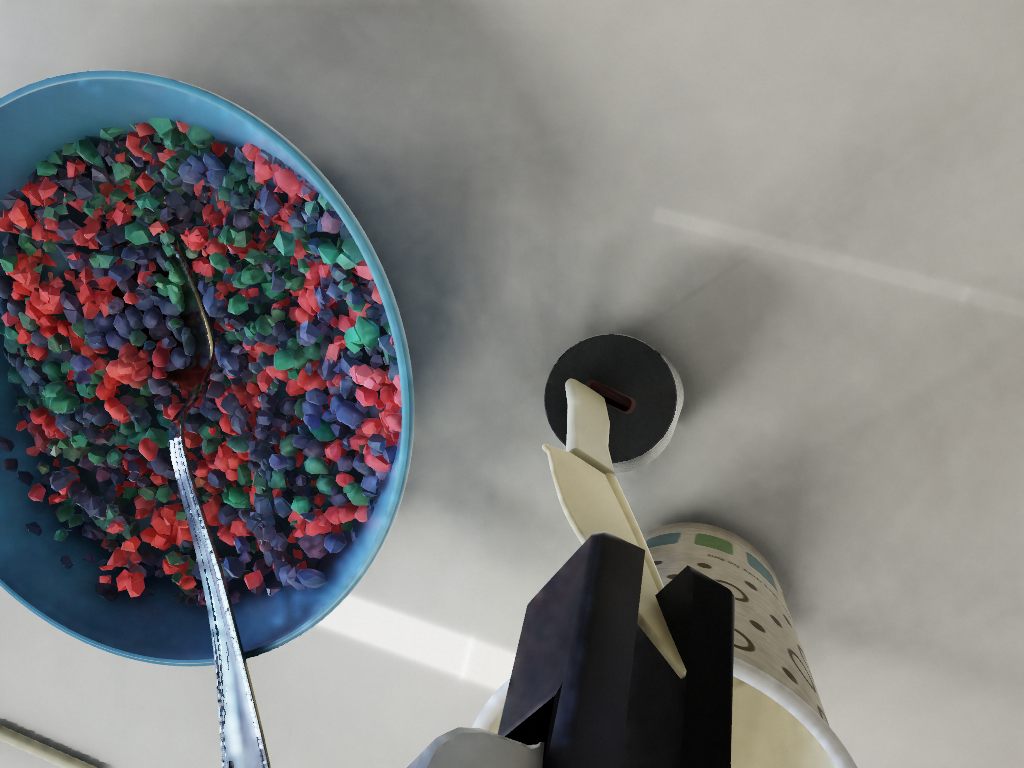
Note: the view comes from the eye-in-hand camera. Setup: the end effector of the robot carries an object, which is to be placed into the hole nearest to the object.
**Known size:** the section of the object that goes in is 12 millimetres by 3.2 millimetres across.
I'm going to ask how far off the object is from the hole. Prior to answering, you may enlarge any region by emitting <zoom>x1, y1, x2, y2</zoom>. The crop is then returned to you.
<zoom>520, 300, 680, 460</zoom>
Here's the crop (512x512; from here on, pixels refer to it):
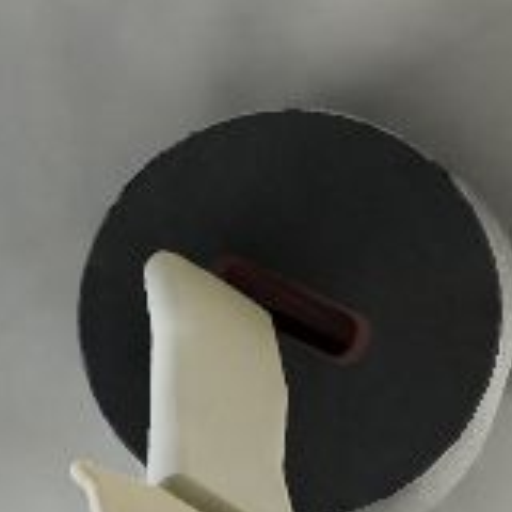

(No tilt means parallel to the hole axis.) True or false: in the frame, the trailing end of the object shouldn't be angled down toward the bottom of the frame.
True

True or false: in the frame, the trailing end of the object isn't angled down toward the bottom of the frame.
False

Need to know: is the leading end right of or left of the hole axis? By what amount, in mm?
left, 6.6 mm

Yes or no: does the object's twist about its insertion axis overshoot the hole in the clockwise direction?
Yes

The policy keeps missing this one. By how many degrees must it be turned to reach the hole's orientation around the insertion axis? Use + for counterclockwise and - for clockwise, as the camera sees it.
6°

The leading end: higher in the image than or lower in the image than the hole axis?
higher

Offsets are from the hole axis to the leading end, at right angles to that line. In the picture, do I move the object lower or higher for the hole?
Move it lower in the picture.

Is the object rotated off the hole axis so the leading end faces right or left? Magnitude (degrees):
left, 8°

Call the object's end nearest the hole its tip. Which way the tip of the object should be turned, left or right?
It should be turned to the right.
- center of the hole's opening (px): (286, 309)
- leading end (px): (206, 291)
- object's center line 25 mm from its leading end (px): (224, 354)
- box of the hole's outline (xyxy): [217, 263, 356, 355]
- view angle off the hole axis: 13°
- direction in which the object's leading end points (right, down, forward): [0.03, -0.18, 0.98]

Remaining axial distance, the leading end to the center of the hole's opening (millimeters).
Hard to tell when looking along the axis: probably 0 to 23 mm. A look from the side would settle it.
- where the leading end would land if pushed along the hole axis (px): (208, 295)
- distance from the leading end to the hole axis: 6.8 mm
